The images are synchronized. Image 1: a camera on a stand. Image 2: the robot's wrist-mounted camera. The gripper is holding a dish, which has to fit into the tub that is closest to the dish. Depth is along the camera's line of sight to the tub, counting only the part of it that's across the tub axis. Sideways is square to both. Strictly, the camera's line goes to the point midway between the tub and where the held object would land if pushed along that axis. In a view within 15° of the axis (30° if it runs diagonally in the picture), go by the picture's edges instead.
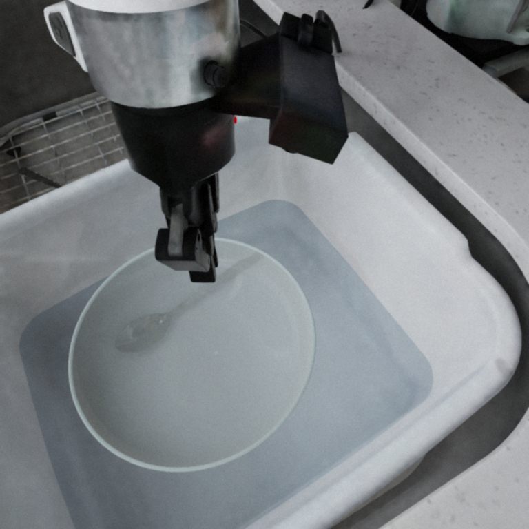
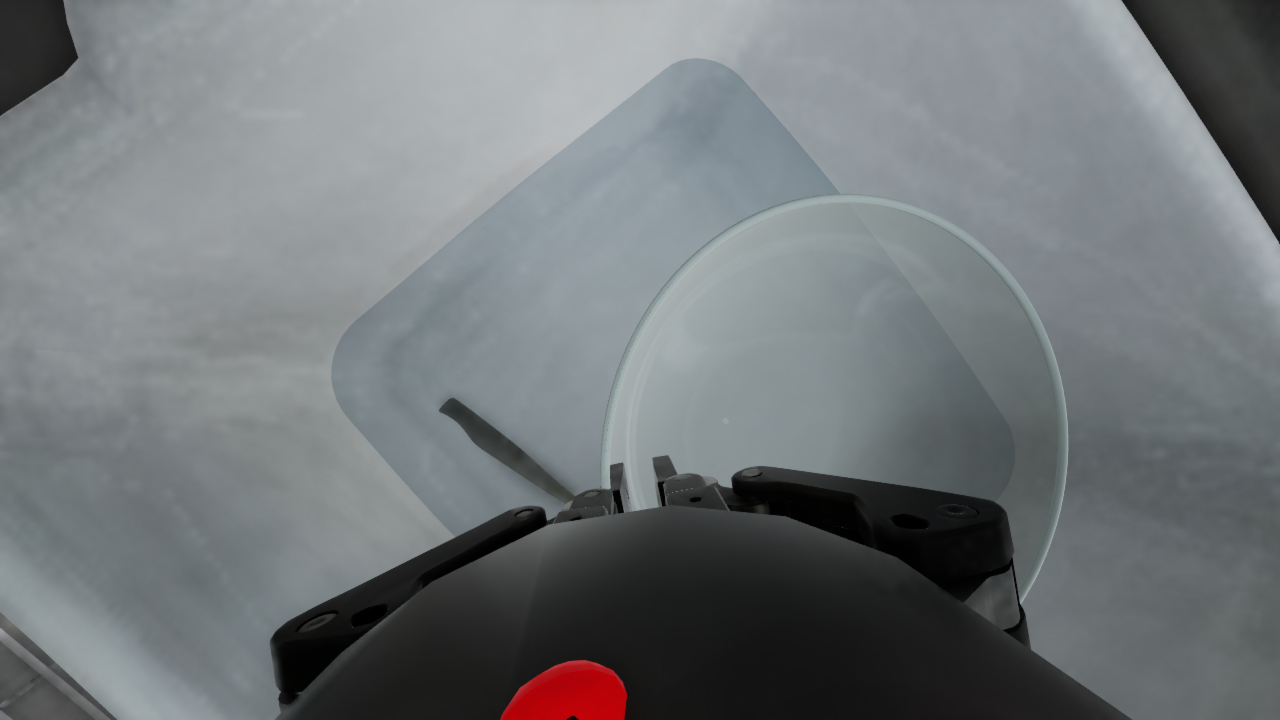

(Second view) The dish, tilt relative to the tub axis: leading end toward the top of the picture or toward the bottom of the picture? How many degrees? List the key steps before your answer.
Leading end at (769, 425)
50 mm back along its center line: (832, 446)
If it were straight, that would be at (831, 444)
The difference has a component of 2.2 px toward the bottom of the picture
At about 2.57 px/mm, that's 2.2 / 2.57 = 0.9 mm
Its tail end leans asin(0.9 / 50) = 1° that way, so its leading end points toward the top of the picture
Final answer: up, 1°

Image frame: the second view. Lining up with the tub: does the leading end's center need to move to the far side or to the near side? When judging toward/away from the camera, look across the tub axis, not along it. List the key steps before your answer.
The second view: leading end at (769, 425), tub at (736, 422)
The first view: leading end at (207, 367), tub at (214, 351)
Let g be the gap along the axis, d the offset away from the second view's camera, and s the offset downward in the second view
s ≈ -3.8 mm
In the second view it looks 15.9 mm out along the axis: 0.41 g + 0.91 d + 0.02 s = 15.9
In the first view it looks -10.4 mm out along the axis: 0.4 g - 0.55 d + 0.73 s = -10.4
Solving: g = 3.1 mm, d = 16.1 mm
Final answer: near side
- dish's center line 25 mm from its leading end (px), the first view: (201, 357)
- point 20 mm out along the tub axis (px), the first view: (211, 342)
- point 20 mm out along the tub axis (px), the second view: (753, 428)
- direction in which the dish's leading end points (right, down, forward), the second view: [-0.19, -0.01, 0.98]
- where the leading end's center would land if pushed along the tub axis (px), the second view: (766, 424)
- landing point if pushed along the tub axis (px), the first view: (208, 368)
